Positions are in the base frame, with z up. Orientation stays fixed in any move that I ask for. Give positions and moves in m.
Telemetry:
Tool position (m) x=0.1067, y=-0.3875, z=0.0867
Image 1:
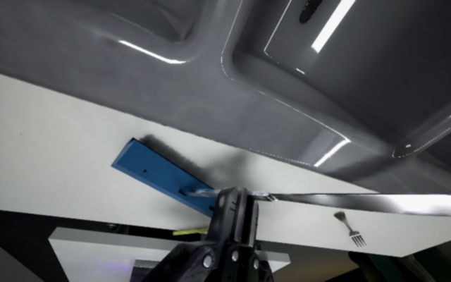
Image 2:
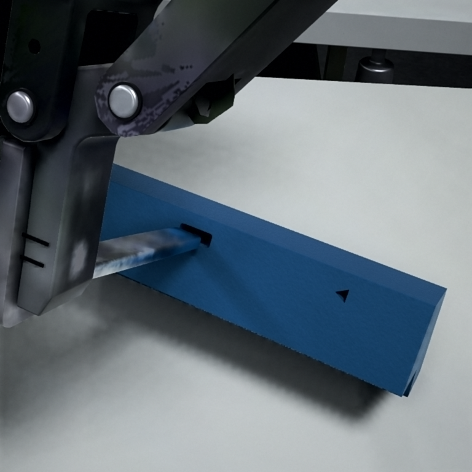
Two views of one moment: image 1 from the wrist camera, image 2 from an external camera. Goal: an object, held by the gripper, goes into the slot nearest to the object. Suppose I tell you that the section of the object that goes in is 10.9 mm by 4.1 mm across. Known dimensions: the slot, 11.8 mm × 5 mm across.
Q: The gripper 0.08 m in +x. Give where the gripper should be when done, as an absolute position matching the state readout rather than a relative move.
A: x=0.1867, y=-0.3875, z=0.0867
